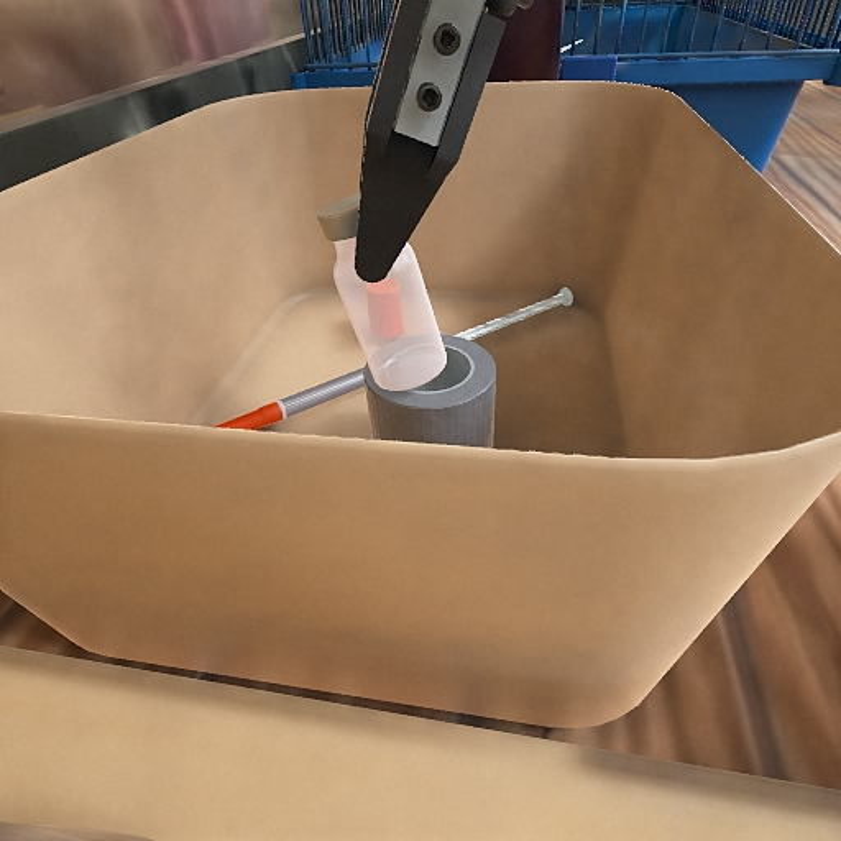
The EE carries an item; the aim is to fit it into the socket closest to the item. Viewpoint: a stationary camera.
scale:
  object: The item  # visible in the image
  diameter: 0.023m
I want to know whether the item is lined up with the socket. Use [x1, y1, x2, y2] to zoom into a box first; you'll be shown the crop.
[210, 160, 580, 530]
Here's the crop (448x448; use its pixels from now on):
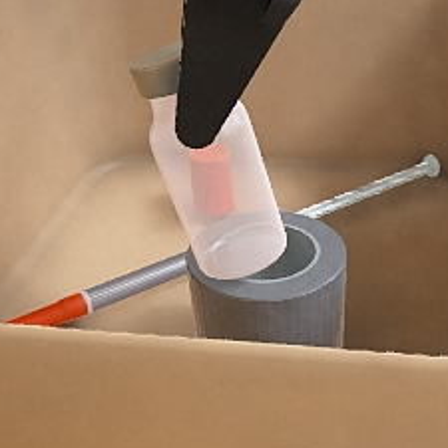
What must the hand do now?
Tilt the item's top 14° to the right and 5° toward the viewer, pivoting on its lower end. Shift the item 6 mm to the right and 6 mm away from the viewer. Then slide it straight in.
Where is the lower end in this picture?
(244, 256)
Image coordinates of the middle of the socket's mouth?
(265, 250)
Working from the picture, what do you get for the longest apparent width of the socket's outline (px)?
100
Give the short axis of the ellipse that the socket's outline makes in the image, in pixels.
55
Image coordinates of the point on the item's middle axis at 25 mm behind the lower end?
(211, 166)
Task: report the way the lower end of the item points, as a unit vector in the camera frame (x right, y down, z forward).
[0.29, 0.79, 0.53]
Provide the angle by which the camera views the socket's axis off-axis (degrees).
56
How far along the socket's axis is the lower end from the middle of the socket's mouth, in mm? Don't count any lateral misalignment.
3 mm
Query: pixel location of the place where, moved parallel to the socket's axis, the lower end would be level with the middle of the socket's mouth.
(245, 265)
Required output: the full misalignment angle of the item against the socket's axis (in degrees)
15
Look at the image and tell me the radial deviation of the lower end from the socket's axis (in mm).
8
